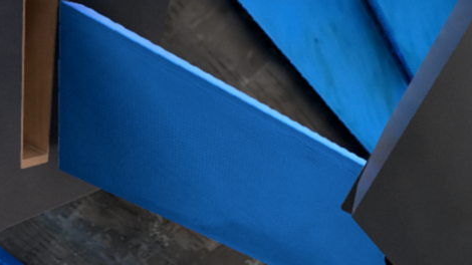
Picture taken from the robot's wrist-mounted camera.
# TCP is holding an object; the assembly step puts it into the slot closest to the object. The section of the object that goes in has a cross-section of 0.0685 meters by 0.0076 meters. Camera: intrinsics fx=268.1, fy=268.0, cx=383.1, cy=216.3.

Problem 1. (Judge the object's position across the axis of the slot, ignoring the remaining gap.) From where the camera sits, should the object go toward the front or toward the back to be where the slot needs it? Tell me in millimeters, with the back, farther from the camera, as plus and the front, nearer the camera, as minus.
-4 mm
